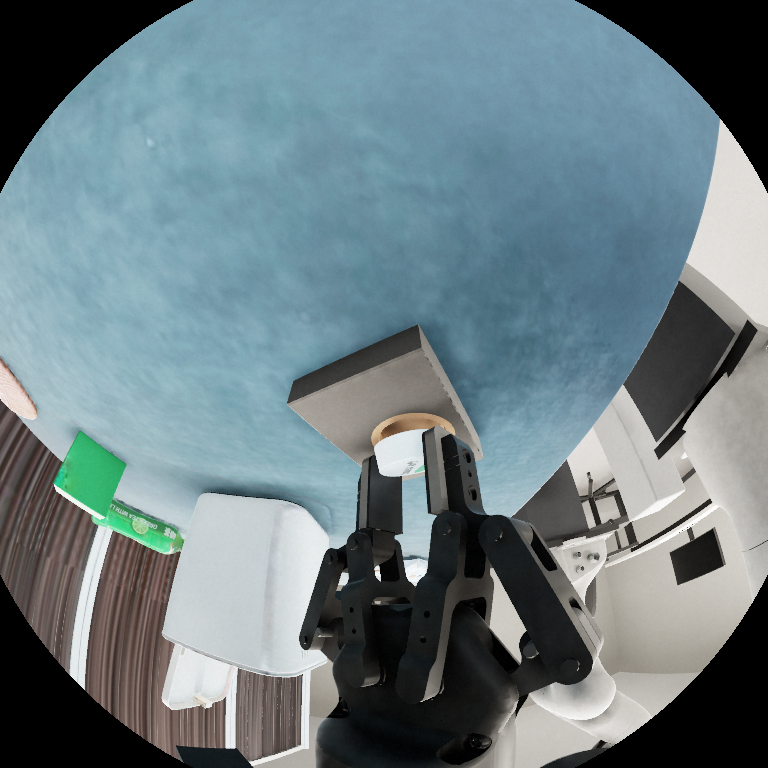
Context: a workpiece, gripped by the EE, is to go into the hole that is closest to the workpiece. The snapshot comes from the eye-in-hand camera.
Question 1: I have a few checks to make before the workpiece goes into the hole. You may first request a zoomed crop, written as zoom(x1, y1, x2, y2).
zoom(340, 340, 500, 500)
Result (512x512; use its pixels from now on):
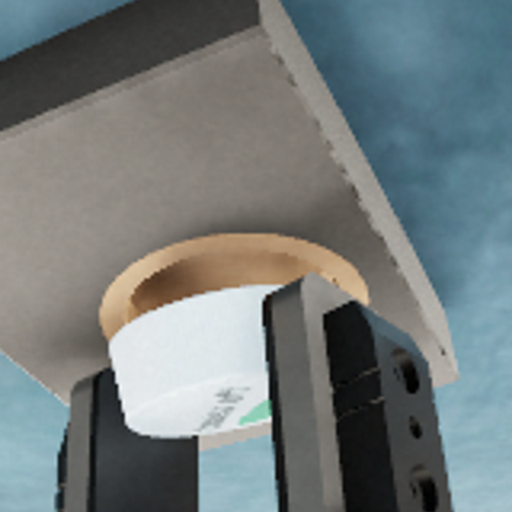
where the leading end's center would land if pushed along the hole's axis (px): (216,291)
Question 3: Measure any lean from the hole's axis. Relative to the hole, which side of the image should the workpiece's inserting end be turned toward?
Right
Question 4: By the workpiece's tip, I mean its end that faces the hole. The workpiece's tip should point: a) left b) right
b
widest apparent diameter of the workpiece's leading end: 220 px
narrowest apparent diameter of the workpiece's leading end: 68 px
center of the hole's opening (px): (235,317)
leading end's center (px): (218,329)
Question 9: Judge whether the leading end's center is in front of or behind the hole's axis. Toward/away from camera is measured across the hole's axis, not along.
in front
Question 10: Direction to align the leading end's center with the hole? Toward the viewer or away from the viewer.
away
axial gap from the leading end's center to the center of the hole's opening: 7.0 mm
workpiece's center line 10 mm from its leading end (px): (231,392)
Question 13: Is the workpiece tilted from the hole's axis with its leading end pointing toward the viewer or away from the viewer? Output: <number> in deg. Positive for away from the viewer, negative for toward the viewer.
-15
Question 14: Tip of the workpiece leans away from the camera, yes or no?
No
